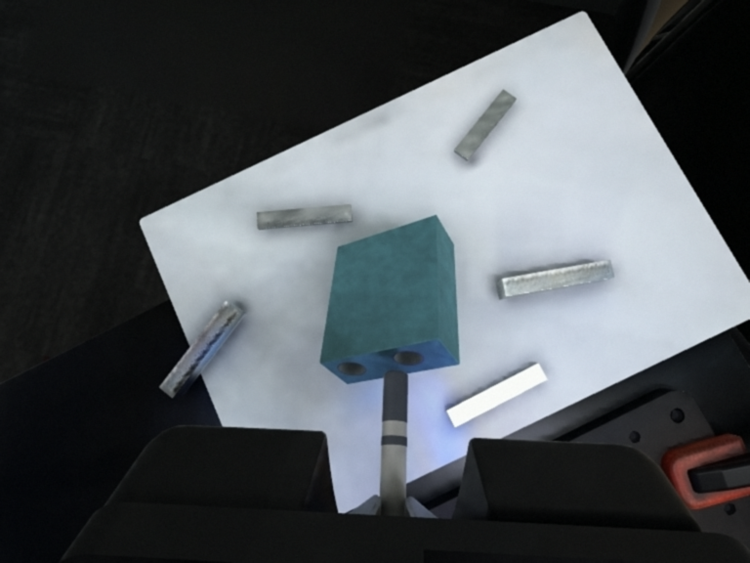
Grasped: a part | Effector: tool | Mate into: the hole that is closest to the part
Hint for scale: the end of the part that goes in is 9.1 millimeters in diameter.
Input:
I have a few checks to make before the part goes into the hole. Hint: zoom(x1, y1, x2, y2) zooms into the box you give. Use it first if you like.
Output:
zoom(360, 320, 500, 460)
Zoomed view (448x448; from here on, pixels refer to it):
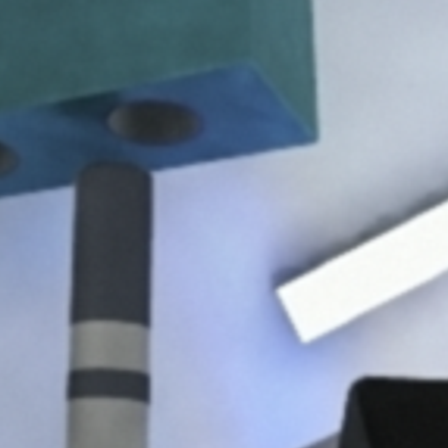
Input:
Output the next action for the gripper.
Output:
Swing the part's back end 10° towards the camera, pivoting on its leading end. Shift the part 4.6 mm right. Then push it straight in.
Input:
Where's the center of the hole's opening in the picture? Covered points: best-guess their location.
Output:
x=154, y=123
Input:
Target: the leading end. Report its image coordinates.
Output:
x=114, y=170
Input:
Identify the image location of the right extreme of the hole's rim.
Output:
x=201, y=125
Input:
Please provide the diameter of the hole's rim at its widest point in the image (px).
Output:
93 px
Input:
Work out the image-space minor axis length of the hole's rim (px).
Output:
43 px
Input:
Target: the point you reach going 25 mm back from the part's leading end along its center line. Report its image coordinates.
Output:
x=108, y=392
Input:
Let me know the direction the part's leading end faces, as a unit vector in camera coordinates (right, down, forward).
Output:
[0.05, -0.89, 0.46]
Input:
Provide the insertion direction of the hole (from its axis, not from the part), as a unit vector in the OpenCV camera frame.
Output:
[0.07, -0.80, 0.60]
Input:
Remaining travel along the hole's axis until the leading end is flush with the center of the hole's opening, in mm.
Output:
6.6 mm
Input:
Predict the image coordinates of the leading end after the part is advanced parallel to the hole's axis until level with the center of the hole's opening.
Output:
x=116, y=120
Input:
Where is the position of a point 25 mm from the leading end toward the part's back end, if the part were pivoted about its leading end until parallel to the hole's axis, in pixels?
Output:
x=104, y=383
